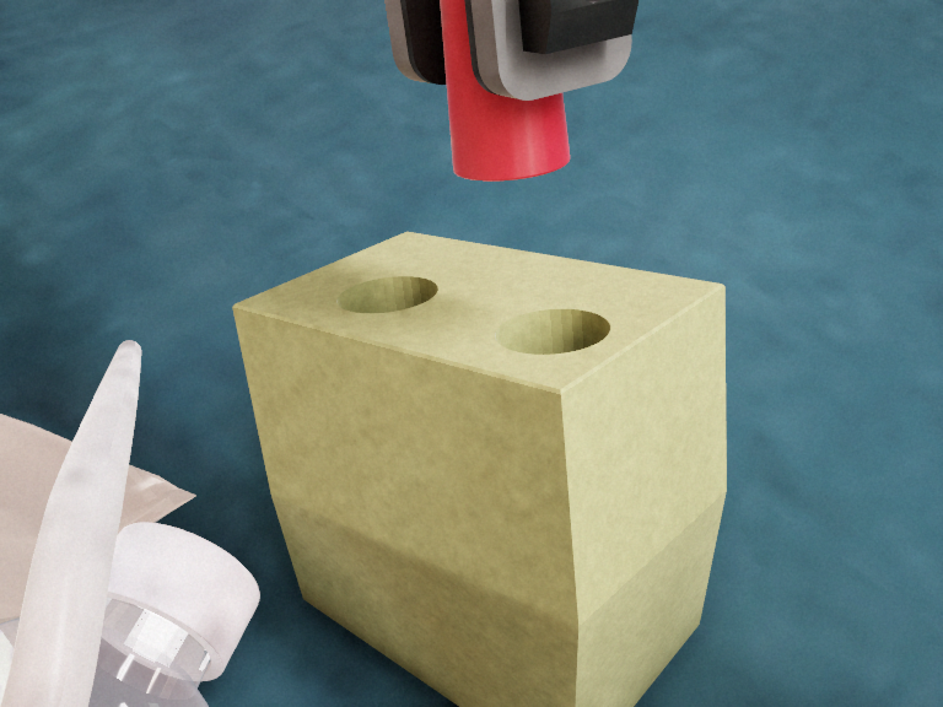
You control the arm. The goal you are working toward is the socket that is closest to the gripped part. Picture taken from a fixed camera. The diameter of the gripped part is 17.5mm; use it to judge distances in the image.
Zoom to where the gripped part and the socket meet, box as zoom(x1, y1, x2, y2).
zoom(380, 0, 780, 400)
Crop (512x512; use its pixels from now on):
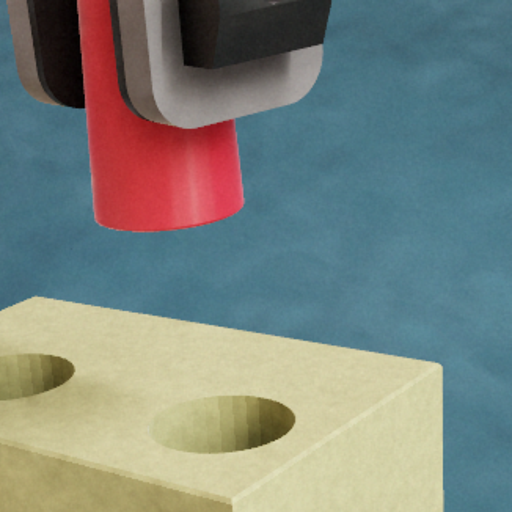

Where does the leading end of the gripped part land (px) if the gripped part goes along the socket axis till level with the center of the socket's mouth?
(188, 426)

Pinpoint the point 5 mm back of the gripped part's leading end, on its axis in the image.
(165, 169)

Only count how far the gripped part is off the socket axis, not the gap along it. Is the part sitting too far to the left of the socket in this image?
Yes

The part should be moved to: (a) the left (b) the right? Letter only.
b

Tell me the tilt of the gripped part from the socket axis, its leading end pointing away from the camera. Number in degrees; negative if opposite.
0

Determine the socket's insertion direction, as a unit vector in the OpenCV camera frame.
[0.10, 0.91, 0.40]

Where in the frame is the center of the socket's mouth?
(221, 423)

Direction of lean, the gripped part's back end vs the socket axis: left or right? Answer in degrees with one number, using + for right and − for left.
0

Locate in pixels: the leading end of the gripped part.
(169, 211)

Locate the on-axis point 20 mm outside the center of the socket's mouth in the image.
(209, 269)
